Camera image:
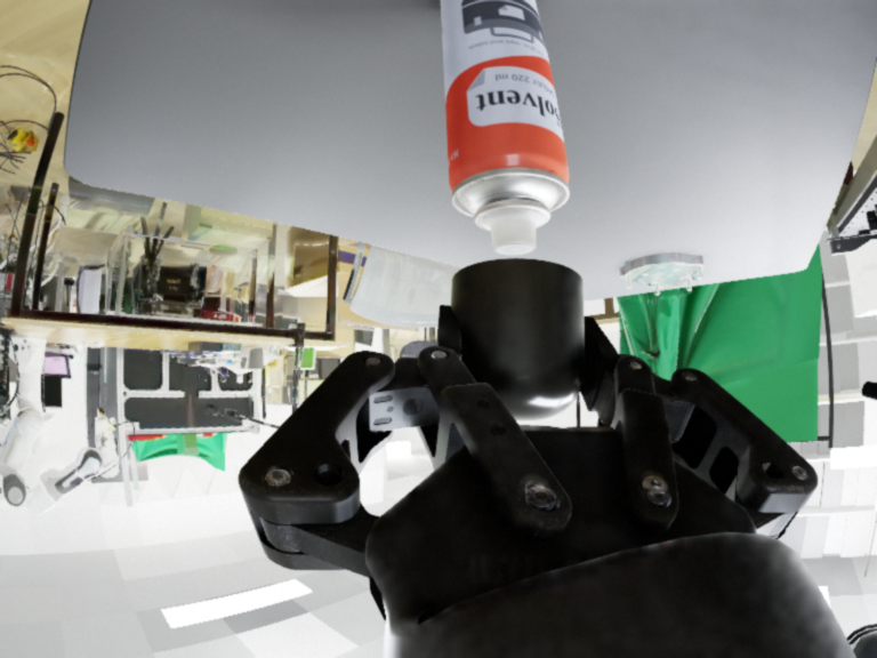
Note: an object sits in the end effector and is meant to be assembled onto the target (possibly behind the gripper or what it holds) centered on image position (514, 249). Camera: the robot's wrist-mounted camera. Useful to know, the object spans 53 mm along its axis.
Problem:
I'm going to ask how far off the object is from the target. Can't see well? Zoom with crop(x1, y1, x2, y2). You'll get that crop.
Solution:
crop(380, 150, 650, 420)
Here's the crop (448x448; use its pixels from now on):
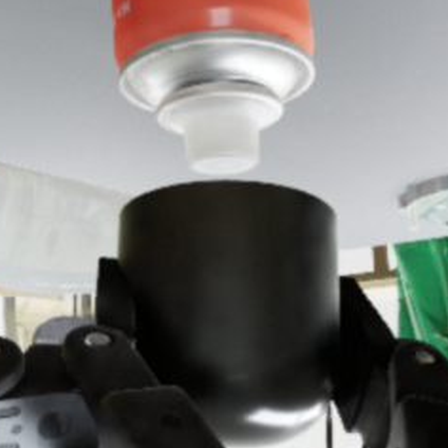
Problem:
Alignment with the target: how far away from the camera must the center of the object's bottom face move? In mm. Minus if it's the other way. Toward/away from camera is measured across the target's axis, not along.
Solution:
3.8
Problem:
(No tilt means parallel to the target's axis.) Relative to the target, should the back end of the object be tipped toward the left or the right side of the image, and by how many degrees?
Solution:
Toward the right side, 4 degrees
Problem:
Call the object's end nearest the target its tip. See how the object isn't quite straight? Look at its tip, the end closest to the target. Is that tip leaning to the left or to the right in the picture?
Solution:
Right
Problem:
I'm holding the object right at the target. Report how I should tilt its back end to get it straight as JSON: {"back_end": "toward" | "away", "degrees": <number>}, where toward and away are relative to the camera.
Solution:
{"back_end": "away", "degrees": 8}
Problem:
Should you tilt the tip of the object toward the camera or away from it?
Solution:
toward
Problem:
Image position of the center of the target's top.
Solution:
(223, 166)
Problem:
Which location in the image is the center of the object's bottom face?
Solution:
(228, 222)
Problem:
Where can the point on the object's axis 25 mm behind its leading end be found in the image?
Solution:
(226, 324)
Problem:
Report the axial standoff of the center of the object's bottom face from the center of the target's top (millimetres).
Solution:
15.2
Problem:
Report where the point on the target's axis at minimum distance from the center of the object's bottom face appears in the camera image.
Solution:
(227, 225)
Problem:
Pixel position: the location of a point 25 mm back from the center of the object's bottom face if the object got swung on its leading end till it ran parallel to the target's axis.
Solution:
(233, 326)
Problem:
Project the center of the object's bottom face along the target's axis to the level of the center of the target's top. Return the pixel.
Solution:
(223, 161)
